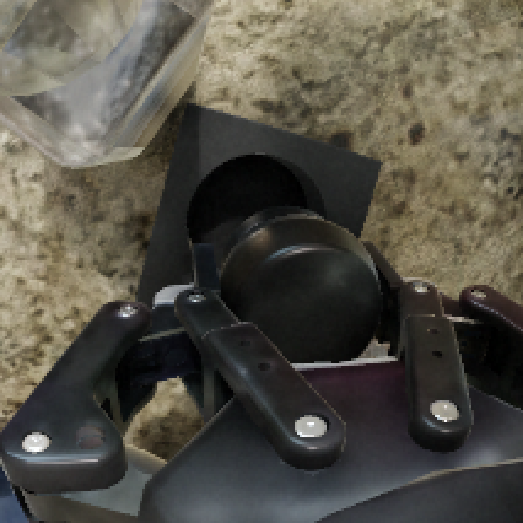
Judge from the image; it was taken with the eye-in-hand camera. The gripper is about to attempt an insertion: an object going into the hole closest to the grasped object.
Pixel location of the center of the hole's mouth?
[258, 225]

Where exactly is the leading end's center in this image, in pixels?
[283, 266]

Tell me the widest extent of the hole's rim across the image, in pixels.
142 px

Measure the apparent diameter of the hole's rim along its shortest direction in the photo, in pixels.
138 px

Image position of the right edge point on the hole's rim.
[326, 224]

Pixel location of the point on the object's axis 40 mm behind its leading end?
[306, 313]

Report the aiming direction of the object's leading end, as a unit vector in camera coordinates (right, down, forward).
[-0.05, -0.28, 0.96]

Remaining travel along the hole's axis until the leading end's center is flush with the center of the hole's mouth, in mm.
Can't tell exactly when looking along the axis: roughly 0 to 7 mm. A side view would help.

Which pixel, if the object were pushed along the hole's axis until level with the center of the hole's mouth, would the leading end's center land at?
[281, 264]

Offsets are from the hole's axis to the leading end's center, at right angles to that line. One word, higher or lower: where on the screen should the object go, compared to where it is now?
higher

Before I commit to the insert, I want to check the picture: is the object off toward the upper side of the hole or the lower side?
It's off toward the lower side in the picture.

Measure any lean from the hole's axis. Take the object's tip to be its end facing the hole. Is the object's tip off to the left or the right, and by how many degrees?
The right, 2°

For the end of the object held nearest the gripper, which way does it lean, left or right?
left

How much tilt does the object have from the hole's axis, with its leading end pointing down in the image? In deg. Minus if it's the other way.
-6

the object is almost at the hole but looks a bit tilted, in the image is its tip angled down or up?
its tip is angled up.

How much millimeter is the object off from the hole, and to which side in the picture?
9 mm to the right

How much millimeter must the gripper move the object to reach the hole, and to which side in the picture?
9 mm to the left
